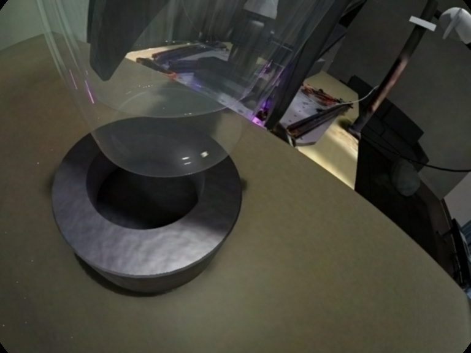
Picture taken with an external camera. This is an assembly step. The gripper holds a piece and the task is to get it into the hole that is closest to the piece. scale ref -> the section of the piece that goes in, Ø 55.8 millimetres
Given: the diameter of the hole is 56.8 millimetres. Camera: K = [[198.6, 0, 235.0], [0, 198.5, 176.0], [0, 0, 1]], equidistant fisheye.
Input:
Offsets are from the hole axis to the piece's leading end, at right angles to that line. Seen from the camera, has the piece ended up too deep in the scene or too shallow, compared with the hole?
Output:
Too shallow
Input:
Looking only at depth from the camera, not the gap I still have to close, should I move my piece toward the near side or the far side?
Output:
Toward the far side.
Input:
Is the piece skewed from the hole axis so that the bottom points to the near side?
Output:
no
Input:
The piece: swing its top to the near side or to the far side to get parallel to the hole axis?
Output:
far side
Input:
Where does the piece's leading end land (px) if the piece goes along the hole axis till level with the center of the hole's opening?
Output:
(164, 179)
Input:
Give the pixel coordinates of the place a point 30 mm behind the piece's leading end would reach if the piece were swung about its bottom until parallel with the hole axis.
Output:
(183, 29)
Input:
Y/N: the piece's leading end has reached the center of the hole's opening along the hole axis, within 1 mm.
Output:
no
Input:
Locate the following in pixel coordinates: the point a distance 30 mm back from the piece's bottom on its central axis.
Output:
(174, 30)
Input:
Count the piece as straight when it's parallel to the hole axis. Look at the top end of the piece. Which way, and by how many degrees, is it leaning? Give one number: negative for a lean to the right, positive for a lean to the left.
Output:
+4.6°
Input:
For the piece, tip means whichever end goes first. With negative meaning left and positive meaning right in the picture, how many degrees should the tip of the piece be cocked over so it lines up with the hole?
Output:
-4.6°
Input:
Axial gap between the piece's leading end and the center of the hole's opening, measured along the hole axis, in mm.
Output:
32.5 mm
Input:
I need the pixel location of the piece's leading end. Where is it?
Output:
(168, 118)
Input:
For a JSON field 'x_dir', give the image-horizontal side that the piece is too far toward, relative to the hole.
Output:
right
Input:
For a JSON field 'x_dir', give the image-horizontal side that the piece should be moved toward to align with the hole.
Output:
left
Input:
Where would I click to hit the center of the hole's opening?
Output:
(144, 172)
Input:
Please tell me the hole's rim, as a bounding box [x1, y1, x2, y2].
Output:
[86, 134, 204, 229]
